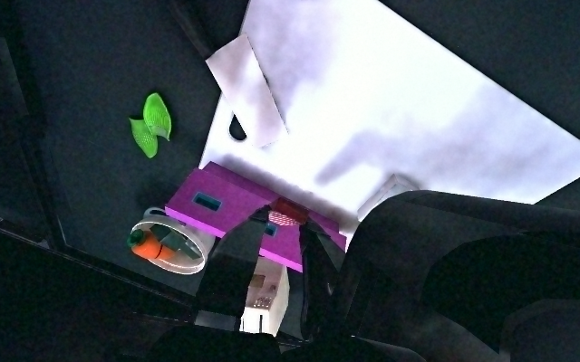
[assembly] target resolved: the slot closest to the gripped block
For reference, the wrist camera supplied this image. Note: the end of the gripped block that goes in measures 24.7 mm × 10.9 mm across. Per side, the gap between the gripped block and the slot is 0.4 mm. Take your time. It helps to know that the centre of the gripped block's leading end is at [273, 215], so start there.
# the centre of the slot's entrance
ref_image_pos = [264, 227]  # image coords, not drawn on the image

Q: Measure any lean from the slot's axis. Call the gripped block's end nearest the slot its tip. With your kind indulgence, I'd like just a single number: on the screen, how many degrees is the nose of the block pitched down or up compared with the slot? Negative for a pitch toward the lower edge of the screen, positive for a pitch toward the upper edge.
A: +21.2°
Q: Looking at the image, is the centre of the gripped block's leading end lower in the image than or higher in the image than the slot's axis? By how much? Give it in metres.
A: higher, 0.0067 m
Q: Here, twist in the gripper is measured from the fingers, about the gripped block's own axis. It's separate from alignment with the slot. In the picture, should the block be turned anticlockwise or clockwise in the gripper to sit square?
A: anticlockwise
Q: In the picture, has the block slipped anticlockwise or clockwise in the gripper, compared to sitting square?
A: clockwise
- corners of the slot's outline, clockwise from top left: [255, 217], [276, 227], [273, 236], [251, 227]
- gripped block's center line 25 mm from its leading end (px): [278, 214]
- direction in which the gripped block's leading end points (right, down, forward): [-0.26, 0.20, 0.95]
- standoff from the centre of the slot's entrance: 0.0167 m
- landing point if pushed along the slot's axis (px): [268, 221]
